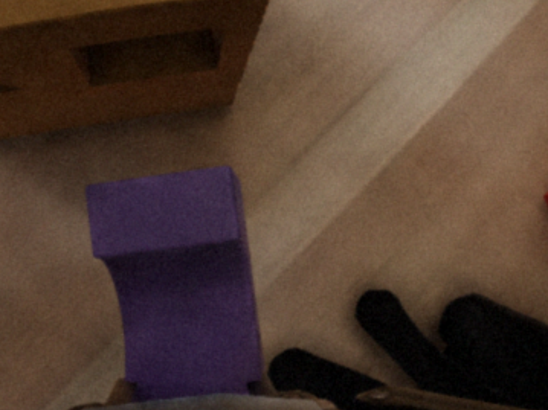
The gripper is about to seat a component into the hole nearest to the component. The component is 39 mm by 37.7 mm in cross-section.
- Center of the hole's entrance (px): (150, 59)
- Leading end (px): (168, 180)
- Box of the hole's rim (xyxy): [68, 26, 226, 87]
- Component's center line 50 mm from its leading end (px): (192, 358)
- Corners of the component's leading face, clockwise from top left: (83, 184), (231, 164), (239, 177), (120, 193)
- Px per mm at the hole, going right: 3.6
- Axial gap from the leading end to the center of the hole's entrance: 33.4 mm
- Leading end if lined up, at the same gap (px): (167, 178)
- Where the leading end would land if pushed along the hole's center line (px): (152, 65)

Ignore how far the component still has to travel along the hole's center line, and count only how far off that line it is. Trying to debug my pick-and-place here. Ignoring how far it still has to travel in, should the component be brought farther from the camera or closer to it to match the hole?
Closer

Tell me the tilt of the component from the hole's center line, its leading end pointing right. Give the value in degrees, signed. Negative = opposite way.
1

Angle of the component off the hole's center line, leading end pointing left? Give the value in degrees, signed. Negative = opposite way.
-1

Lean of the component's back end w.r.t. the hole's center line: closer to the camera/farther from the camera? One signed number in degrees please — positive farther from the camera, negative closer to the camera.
0

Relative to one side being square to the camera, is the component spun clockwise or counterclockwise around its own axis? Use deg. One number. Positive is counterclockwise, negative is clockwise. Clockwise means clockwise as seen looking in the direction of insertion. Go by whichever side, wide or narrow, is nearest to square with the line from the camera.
9

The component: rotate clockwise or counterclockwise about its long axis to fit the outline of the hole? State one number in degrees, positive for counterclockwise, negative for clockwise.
-8
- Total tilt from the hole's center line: 1°
